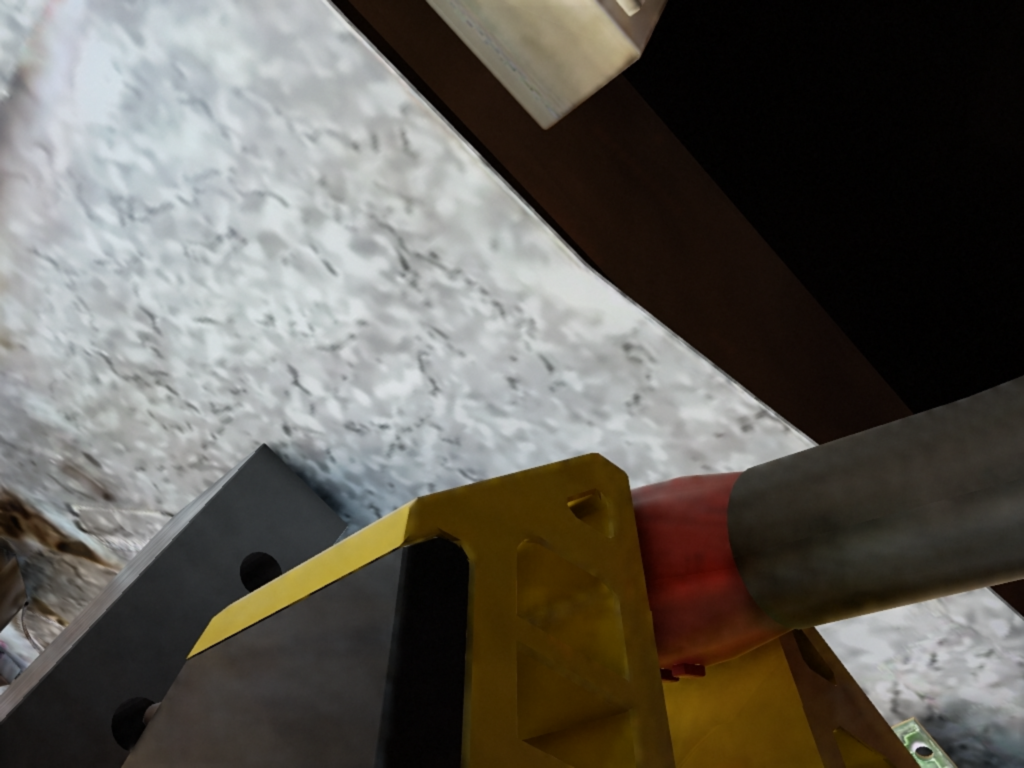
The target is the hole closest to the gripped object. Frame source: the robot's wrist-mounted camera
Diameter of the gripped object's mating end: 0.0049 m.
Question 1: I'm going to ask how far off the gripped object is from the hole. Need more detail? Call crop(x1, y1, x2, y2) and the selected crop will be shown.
crop(80, 658, 190, 768)
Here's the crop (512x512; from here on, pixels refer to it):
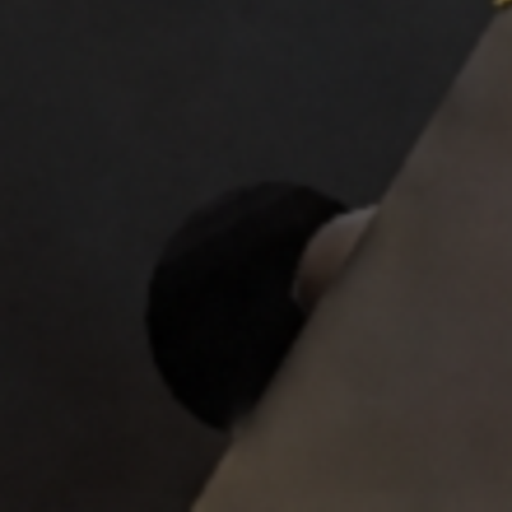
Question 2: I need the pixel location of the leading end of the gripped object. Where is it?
x=290, y=295
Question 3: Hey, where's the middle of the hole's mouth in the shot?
x=272, y=310
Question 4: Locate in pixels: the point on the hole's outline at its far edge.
x=381, y=250
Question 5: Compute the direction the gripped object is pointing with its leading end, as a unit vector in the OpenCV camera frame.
[-0.64, 0.33, 0.70]
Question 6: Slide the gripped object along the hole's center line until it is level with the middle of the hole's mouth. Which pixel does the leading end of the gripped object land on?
x=268, y=307
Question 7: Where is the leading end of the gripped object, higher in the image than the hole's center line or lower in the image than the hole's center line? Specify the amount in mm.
higher, 0.2 mm
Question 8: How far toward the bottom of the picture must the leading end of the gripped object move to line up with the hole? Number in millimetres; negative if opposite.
0.2
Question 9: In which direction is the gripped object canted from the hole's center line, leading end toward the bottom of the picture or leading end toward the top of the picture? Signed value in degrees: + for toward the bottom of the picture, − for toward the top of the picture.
-5
